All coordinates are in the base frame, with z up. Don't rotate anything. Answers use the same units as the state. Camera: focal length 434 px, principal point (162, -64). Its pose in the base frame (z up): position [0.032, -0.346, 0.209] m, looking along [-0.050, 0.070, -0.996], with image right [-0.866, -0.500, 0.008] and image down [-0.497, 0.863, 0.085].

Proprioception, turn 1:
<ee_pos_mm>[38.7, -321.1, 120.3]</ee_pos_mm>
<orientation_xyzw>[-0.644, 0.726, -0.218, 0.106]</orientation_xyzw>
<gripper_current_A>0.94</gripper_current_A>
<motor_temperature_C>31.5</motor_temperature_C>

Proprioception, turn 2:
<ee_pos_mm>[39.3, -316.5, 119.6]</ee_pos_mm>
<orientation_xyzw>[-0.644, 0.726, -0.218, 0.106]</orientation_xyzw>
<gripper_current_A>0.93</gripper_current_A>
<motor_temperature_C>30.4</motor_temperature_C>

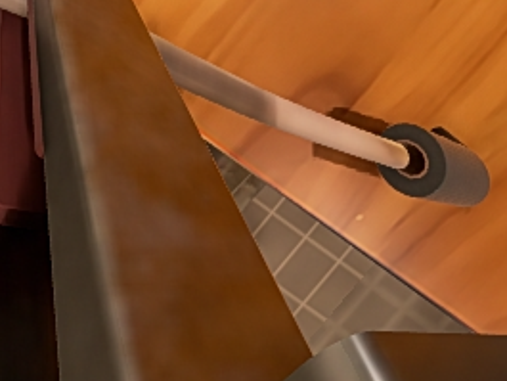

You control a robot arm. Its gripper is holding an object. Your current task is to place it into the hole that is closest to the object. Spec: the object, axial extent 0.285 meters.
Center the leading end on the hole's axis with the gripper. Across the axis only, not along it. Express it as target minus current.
[1.0, 0.7, -1.7]
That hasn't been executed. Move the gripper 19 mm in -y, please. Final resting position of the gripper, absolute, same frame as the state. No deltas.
[39.3, -335.5, 119.6]
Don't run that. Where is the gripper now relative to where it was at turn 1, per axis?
[0.6, 4.6, -0.7]
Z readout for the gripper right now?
119.6
